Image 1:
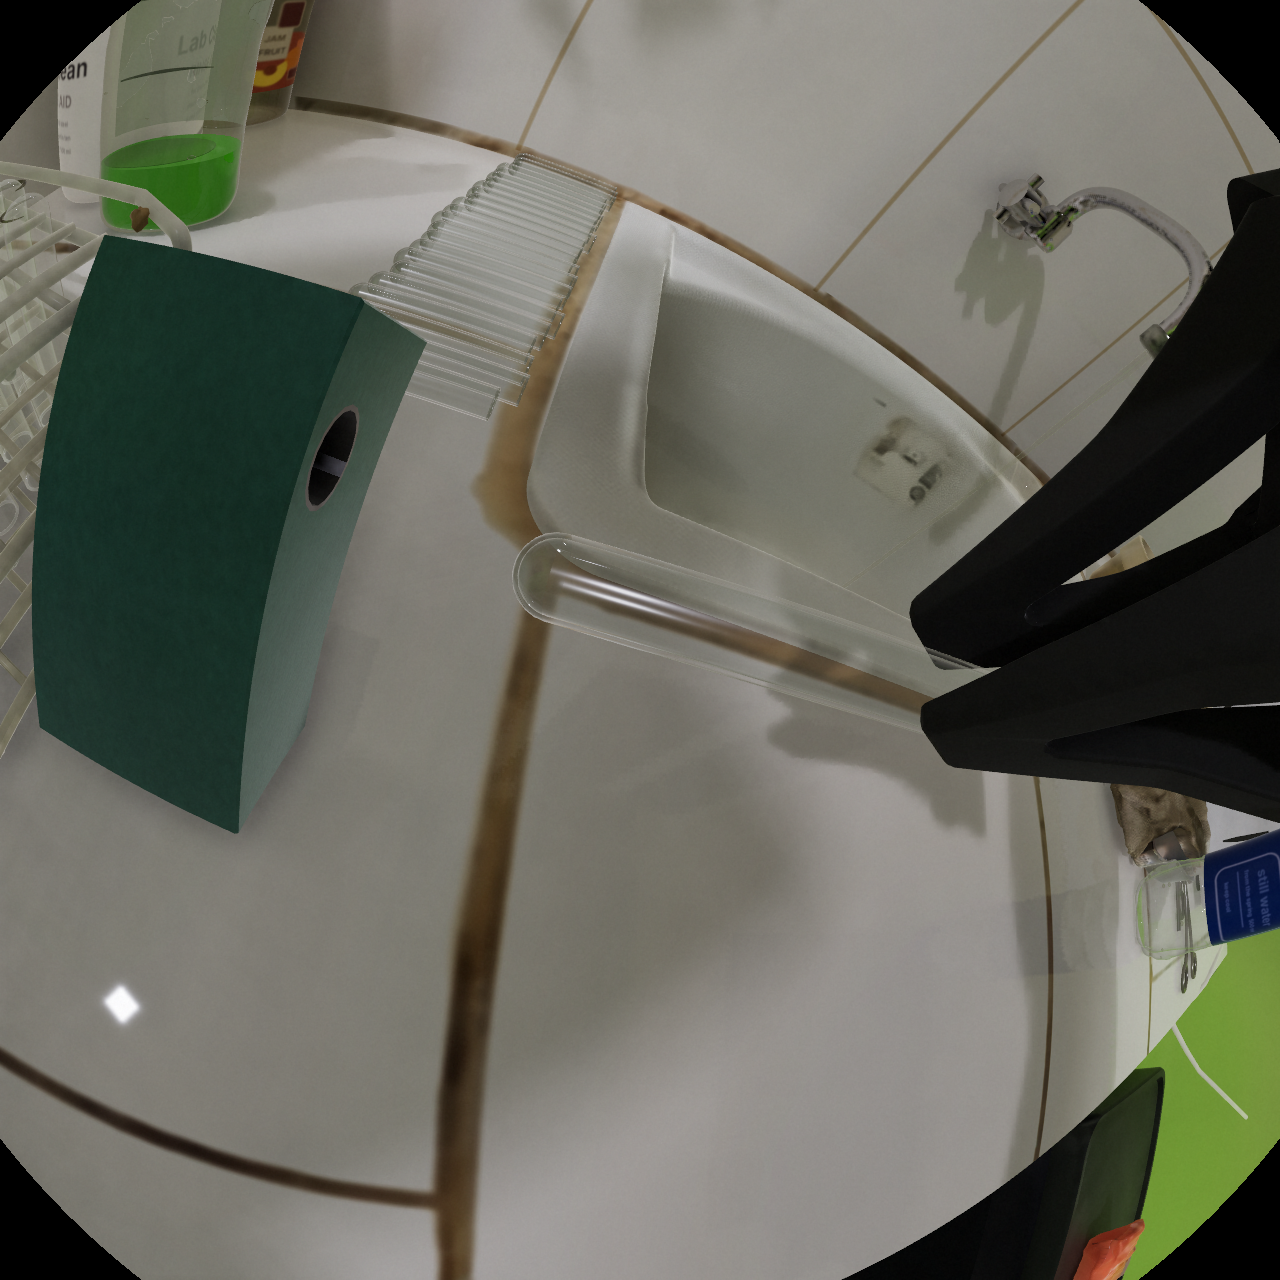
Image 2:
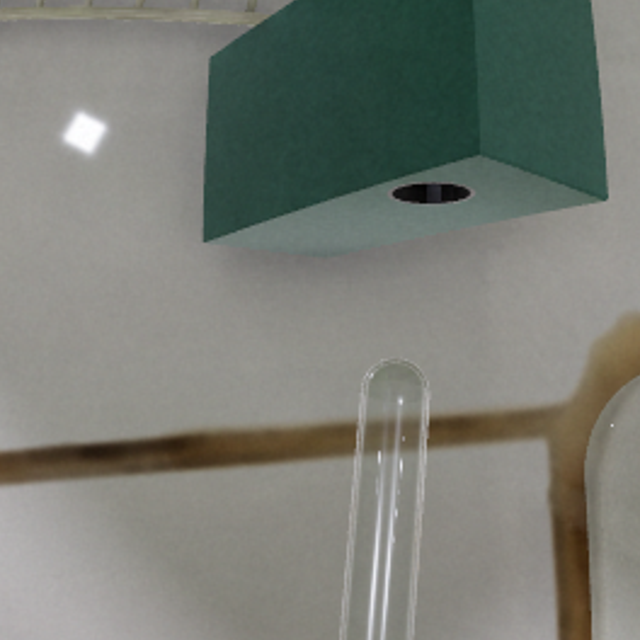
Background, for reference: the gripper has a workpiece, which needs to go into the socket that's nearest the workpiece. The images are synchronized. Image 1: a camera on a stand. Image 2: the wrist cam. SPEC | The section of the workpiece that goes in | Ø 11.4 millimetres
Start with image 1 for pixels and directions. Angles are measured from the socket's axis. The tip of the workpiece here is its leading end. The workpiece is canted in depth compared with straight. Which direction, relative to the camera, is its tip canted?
Away from the camera

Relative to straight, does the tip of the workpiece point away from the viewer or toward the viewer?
away

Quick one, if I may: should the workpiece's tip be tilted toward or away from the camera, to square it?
Toward

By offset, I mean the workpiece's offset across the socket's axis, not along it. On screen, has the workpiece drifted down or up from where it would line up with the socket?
Down

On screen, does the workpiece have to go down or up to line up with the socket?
Up

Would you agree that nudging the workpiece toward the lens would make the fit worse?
Yes

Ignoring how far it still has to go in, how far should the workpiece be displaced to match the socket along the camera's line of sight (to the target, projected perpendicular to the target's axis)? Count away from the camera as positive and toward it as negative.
+4.9 mm

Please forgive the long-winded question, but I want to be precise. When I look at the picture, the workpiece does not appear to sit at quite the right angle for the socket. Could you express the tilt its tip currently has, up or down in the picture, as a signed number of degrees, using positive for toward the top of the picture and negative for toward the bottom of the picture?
-6°
